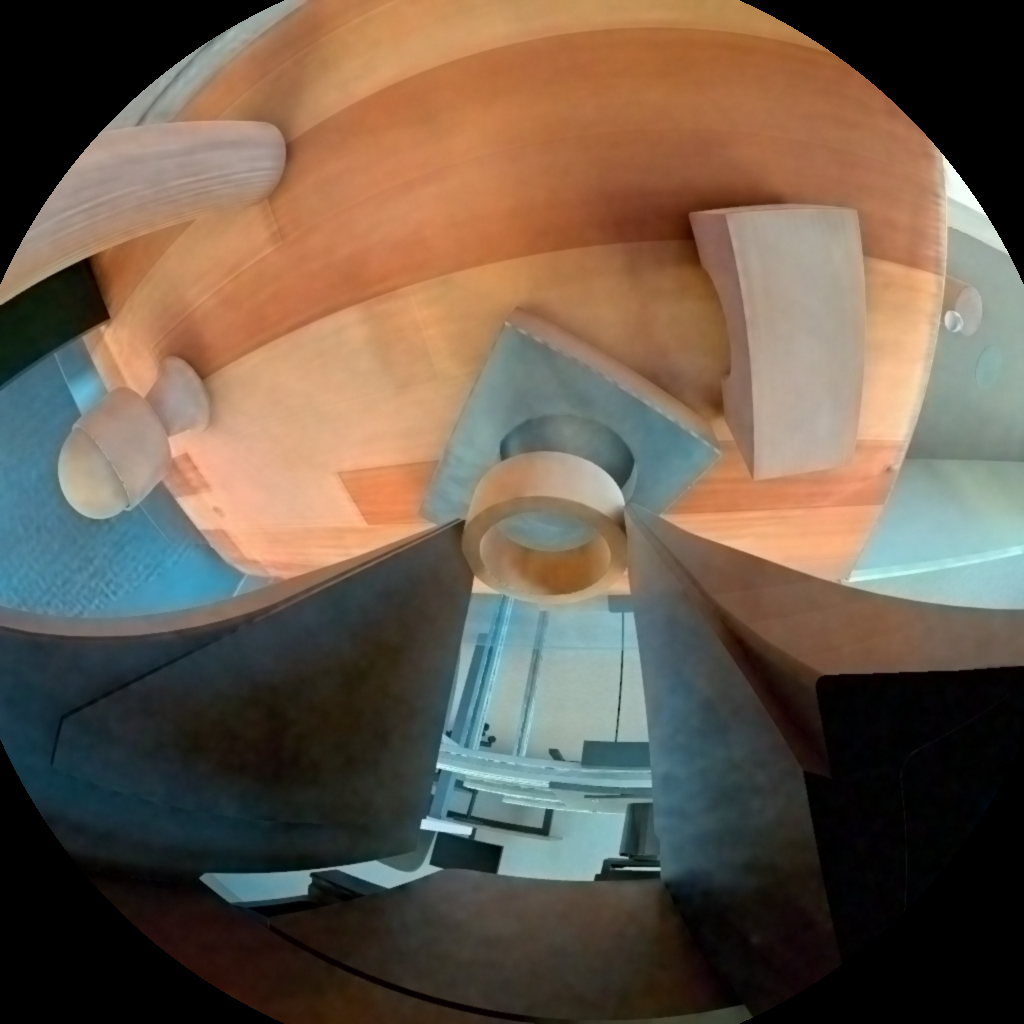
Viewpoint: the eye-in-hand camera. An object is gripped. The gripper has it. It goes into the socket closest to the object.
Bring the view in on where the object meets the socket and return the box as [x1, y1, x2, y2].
[420, 330, 720, 630]
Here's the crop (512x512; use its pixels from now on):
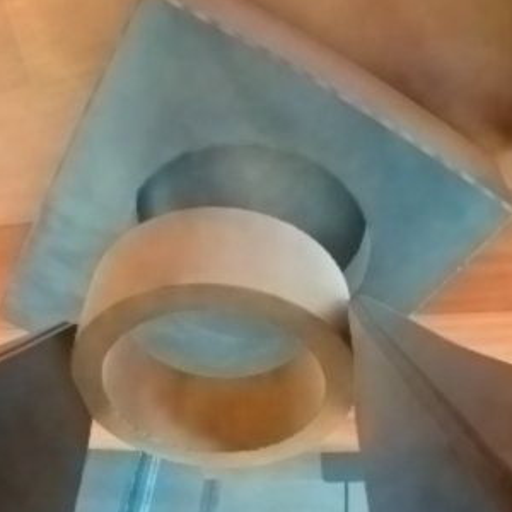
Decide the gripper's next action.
Swing the object's back end 4 degrees left, pivoting on its leading end. Move the object 2.6 mm right and 2.3 mm to the near side. Then push it straight in.
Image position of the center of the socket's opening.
[245, 250]
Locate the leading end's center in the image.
[219, 313]
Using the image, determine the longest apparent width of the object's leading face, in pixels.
260 px
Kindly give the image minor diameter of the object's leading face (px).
186 px
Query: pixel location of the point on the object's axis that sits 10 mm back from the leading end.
[215, 362]
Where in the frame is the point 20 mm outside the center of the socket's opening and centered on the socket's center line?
[233, 337]
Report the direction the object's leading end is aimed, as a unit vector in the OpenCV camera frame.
[0.13, -0.70, 0.70]
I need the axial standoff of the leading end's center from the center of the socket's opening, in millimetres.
13.2 mm
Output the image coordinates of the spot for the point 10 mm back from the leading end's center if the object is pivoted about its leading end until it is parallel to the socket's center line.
[210, 361]
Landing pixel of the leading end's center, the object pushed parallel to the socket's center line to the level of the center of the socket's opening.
[228, 259]
